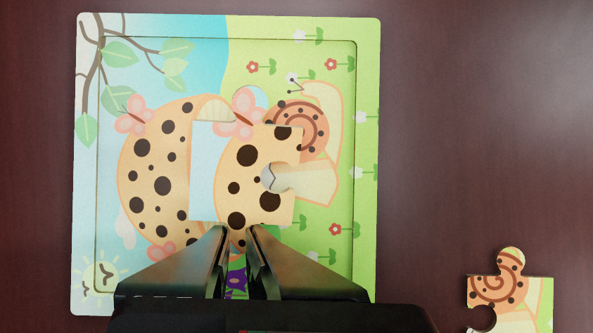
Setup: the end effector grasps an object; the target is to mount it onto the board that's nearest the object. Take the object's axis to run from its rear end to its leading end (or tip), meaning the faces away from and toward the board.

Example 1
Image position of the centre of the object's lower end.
[244, 172]

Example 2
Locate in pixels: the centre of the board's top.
[225, 166]

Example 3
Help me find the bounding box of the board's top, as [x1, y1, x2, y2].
[94, 35, 356, 298]

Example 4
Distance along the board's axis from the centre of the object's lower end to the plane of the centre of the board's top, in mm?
Can't tell exactly when looking along the axis: roughly 27 to 49 mm. A side view would settle it.

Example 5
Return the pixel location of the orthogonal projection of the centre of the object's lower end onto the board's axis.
[219, 173]

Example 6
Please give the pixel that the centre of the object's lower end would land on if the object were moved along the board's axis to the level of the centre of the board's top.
[244, 166]

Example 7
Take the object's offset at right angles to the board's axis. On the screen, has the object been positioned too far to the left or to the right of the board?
It has been positioned too far to the right.

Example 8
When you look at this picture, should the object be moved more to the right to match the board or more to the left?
left

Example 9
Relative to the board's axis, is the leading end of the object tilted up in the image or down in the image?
Up

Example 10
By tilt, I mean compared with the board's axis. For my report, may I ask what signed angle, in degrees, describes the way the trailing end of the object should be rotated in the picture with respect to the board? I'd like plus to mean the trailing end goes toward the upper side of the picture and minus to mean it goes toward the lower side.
+18.1°
